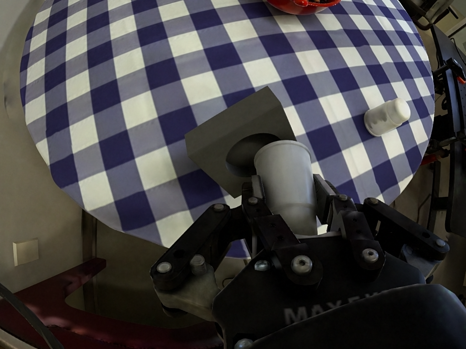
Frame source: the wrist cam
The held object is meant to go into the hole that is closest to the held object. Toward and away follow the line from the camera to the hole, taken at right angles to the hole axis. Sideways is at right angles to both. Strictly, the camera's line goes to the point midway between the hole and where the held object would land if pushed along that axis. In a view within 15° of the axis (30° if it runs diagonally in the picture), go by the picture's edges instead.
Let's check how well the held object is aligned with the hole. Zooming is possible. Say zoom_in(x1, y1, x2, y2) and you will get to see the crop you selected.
zoom_in(170, 80, 360, 270)
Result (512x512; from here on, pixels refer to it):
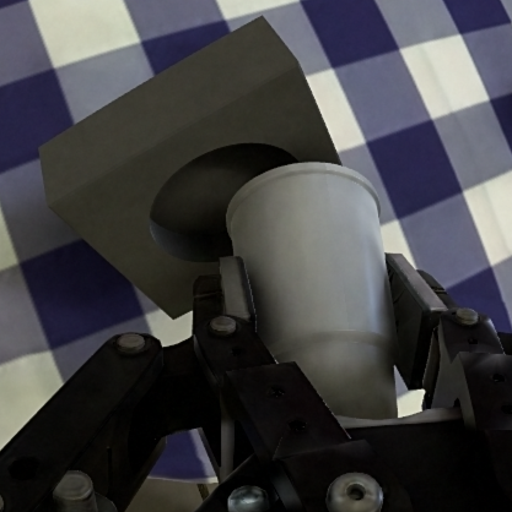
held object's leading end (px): (303, 214)
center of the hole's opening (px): (230, 207)
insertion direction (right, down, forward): [-0.24, -0.74, 0.62]
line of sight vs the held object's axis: 52°
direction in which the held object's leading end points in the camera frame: [0.01, -0.82, 0.57]
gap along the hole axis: 9 mm
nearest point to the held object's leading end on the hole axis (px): (239, 229)

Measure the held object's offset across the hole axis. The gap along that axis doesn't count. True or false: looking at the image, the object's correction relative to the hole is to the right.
False

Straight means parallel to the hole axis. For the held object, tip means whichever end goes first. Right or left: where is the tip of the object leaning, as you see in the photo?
right

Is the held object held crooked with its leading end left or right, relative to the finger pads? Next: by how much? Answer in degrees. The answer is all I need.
0°
